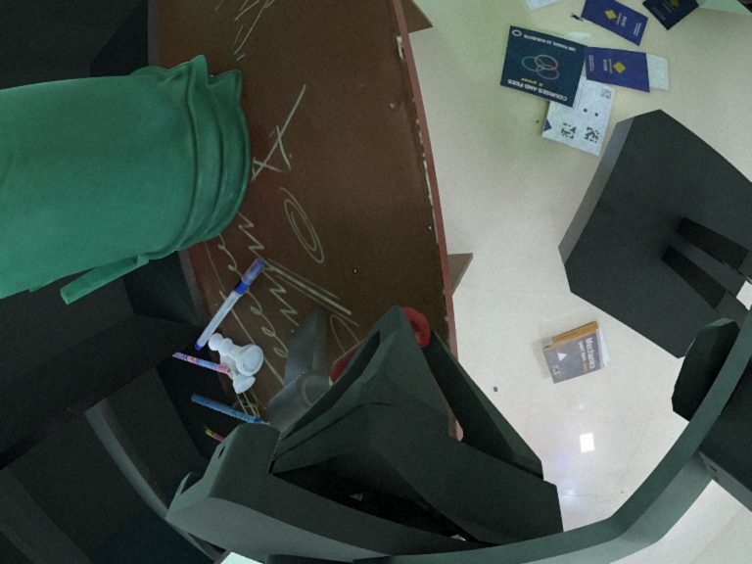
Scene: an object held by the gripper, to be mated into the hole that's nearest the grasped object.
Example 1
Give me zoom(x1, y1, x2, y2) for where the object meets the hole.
zoom(260, 350, 360, 450)
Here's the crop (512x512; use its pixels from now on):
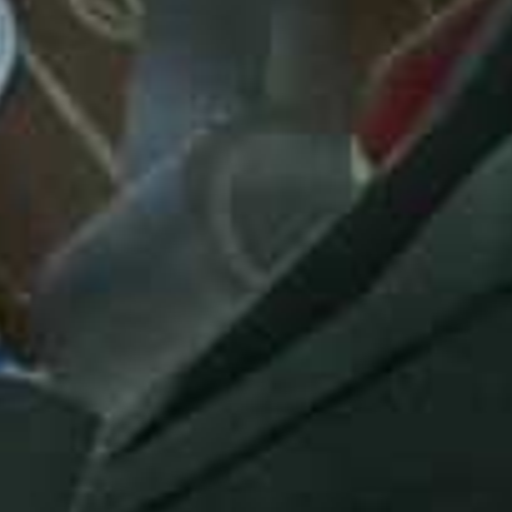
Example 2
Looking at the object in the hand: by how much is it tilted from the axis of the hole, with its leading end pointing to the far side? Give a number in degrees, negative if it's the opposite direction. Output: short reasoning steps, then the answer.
Leading end at (383,161)
10 mm back along its center line: (434,126)
If it were straight, that would be at (436,123)
The difference has a component of 3.4 px to the near side
At about 7.06 px/mm, that's 3.4 / 7.06 = 0.5 mm
Its rear end leans asin(0.5 / 10) = 3° that way, so its leading end points to the far side
Answer: 3
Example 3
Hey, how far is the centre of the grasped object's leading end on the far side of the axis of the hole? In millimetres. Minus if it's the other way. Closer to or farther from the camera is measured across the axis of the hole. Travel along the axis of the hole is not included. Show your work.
Leading end at (383,161), hole at (301,220)
Gap along the axis ≈ 22.1 mm
Pushed straight in, it lands at (279,233)
Its miss has a component of 25.1 px to the near side
Scale that way ≈ 6.74 px/mm
Offset = 25.1 / 6.74 = 3.7 mm
Answer: -3.7
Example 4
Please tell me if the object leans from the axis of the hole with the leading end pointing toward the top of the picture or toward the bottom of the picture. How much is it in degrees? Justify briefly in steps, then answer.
Leading end at (383,161)
10 mm back along its center line: (434,126)
If it were straight, that would be at (436,123)
The difference has a component of 1.7 px toward the bottom of the picture
At about 9.79 px/mm, that's 1.7 / 9.79 = 0.2 mm
Its rear end leans asin(0.2 / 10) = 1° that way, so its leading end points toward the top of the picture
Answer: Up, 1 deg
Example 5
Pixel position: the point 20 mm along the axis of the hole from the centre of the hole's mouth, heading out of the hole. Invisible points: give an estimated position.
(394,155)
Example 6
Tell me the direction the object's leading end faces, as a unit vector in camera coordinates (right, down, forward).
[-0.60, 0.55, 0.58]
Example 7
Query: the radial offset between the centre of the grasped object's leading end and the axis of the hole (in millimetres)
3.7 mm
